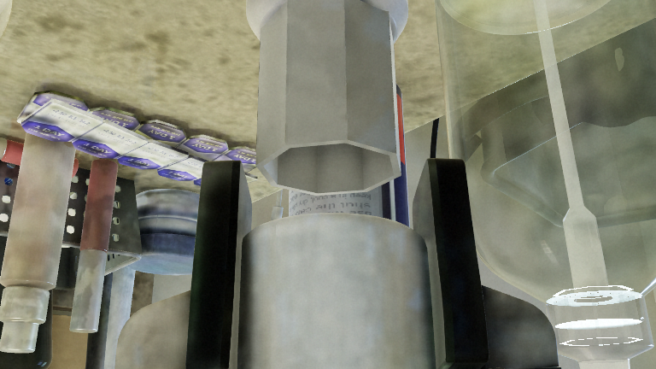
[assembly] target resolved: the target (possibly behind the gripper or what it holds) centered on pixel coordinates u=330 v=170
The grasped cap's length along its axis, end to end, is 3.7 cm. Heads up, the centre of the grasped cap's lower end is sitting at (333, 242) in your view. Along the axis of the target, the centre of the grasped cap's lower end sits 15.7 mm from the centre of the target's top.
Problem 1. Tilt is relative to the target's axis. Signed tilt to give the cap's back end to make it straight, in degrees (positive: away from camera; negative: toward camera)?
+4°
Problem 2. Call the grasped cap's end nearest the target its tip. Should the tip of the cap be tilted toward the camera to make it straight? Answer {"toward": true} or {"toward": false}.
{"toward": true}
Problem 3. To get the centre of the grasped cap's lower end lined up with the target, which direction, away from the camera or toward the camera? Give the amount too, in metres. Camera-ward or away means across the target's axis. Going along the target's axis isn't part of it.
Away, 0.0022 m
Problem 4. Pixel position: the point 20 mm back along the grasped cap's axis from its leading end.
(333, 349)
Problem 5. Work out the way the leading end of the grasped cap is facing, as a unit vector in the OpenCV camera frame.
[0.00, -0.91, 0.42]
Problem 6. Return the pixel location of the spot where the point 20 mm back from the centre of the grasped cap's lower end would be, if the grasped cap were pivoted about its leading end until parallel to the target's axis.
(334, 350)
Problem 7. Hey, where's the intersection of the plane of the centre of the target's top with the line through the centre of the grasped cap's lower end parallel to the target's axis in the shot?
(332, 166)
